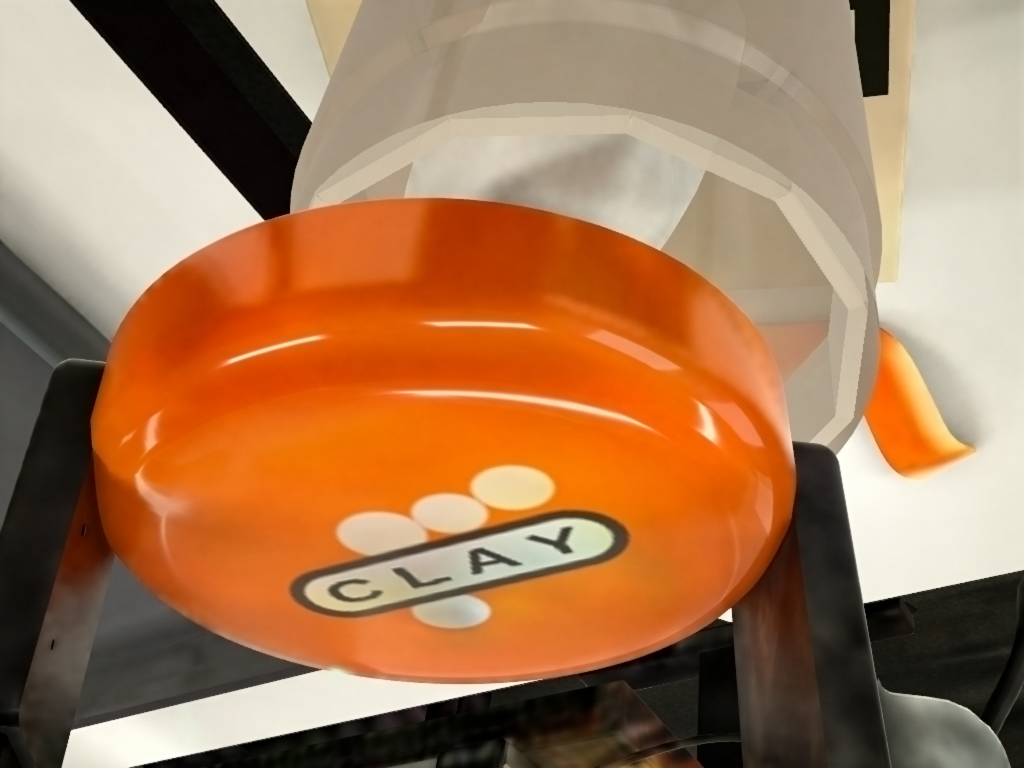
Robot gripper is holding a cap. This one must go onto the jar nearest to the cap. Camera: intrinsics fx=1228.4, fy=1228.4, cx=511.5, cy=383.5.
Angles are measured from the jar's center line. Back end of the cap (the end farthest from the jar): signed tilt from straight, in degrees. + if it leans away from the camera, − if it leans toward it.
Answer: 6°
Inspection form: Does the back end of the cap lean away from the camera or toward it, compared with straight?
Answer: The back end leans 6° away from the camera.
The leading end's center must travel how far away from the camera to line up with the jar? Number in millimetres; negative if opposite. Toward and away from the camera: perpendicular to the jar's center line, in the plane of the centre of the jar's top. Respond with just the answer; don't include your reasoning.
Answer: -6
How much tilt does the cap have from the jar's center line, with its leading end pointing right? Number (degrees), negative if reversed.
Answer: -7
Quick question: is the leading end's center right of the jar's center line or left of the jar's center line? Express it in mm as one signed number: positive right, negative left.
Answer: -11
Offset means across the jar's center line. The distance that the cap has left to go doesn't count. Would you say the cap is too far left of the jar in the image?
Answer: Yes
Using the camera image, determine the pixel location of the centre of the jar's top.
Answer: [564, 362]
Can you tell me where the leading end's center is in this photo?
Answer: [448, 432]
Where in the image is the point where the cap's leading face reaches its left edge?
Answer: [110, 408]
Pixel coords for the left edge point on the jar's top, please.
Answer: [273, 313]
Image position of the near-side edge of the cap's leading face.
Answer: [479, 193]
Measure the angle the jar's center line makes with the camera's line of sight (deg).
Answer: 45°
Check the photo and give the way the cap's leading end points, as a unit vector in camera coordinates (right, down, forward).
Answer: [0.01, -0.80, 0.60]
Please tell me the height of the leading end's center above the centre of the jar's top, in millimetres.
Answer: 8 mm
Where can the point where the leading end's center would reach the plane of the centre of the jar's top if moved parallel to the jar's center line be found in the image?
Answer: [458, 380]
